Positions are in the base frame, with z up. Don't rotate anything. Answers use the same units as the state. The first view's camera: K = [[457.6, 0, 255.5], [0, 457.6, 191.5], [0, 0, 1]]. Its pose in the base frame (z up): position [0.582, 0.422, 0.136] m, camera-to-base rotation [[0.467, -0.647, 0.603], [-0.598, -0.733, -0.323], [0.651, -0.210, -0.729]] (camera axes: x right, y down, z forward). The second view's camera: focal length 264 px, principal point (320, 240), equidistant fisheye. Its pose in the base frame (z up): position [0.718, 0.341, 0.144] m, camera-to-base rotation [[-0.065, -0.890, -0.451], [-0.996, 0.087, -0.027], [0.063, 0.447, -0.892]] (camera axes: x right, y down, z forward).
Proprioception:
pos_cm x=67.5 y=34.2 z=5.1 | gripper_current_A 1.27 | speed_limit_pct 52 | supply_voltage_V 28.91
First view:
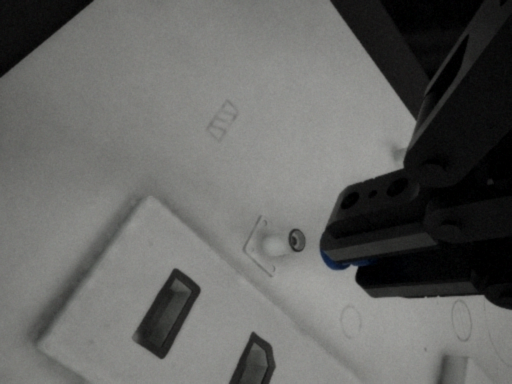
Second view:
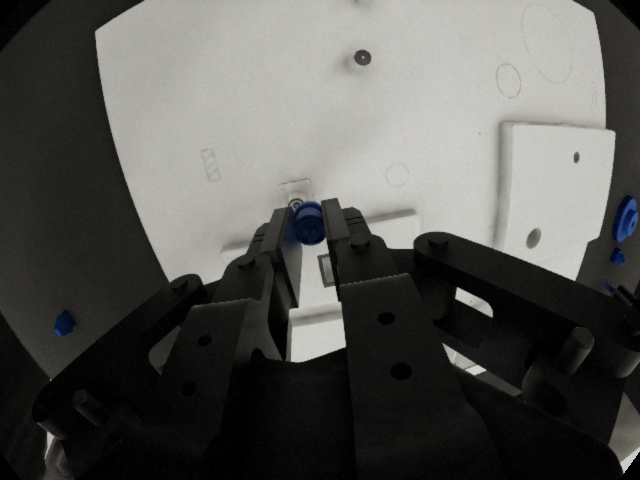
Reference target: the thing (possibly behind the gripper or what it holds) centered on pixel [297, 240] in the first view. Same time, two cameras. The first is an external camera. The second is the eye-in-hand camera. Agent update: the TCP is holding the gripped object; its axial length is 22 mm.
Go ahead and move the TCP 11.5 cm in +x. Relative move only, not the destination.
x=11.5 y=0.0 z=0.0
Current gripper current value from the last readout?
1.27 A
